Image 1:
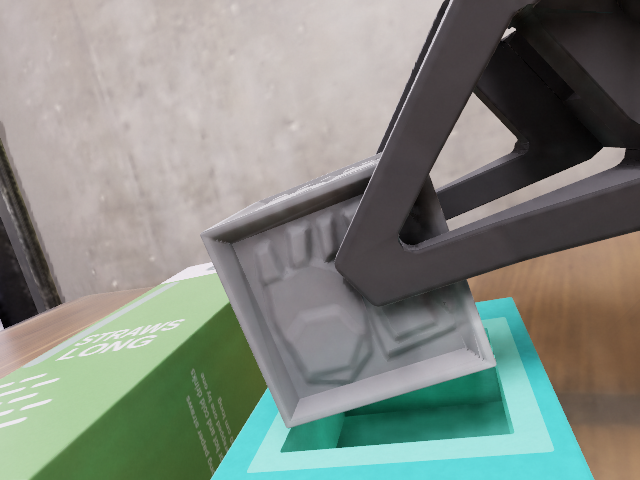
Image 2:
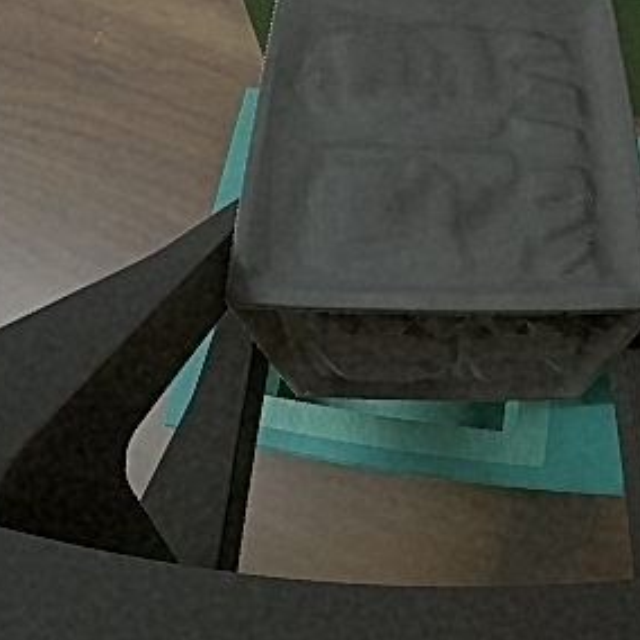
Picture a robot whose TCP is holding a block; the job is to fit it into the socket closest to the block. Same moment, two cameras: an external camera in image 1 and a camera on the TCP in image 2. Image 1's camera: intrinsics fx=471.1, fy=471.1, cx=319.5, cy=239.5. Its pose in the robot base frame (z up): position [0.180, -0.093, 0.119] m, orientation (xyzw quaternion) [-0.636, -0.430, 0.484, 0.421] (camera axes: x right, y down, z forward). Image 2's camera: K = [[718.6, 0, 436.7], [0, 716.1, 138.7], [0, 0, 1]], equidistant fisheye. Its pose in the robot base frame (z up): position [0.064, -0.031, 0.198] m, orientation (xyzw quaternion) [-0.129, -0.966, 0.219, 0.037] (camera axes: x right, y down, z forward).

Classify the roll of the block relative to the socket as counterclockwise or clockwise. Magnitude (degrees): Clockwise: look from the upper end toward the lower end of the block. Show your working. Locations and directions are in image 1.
Across its lower end, its midline runs from [301, 377] to [473, 322]
Matched to the socket, that would run from [303, 371] to [475, 327]
So it's rolled about 7° counterclockwise
Answer: Counterclockwise, 7°

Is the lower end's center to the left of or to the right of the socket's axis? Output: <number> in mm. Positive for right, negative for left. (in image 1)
-1.4

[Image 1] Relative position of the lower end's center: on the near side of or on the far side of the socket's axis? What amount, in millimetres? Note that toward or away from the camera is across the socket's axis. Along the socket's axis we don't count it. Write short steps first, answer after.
Image 1: lower end at [384, 350], socket at [397, 381]
Image 2: lower end at [438, 271], socket at [400, 287]
Let g be the gap along the axis, d the offset away from image 1's camera, and s the offset to the right in image 1
s ≈ -1.4 mm
In image 1 it looks 9.2 mm out along the axis: 0.88 g + 0.48 d = 9.2
In image 2 it looks 8.0 mm across the axis (right is positive): 1.0 d - 0.09 s = 8.0
Solving: g = 6.2 mm, d = 7.9 mm
Answer: Far side, 7.9 mm

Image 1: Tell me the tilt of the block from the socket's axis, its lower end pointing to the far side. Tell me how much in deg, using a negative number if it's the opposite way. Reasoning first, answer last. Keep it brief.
If it were straight, the block would be seen about 65° from end-on
It's seen about 66° from end-on
Its upper end leans 66 - 65 = 1° to the far side, so its lower end points to the near side
Answer: -1

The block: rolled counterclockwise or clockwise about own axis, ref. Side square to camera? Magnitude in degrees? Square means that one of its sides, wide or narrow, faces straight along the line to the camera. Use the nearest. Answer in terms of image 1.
Clockwise, 8°

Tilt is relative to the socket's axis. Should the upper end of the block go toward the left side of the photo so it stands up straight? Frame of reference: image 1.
No

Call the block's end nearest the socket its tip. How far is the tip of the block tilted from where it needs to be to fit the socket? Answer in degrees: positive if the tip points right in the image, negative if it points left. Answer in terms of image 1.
+7°

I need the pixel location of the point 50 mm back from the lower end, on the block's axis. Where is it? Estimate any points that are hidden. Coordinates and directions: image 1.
[322, 193]

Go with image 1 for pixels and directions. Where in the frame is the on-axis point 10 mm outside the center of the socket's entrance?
[389, 349]

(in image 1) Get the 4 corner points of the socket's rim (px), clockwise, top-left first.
[326, 350], [487, 327], [515, 433], [279, 452]

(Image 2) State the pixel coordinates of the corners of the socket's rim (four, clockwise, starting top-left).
[300, 153], [540, 185], [515, 433], [250, 392]

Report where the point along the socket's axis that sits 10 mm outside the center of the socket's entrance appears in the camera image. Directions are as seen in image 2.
[399, 275]

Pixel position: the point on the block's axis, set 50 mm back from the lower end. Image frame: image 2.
[444, 136]

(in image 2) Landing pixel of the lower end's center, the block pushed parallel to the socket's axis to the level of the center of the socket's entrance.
[438, 279]

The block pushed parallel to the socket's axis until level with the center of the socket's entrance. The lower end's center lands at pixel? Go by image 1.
[389, 369]
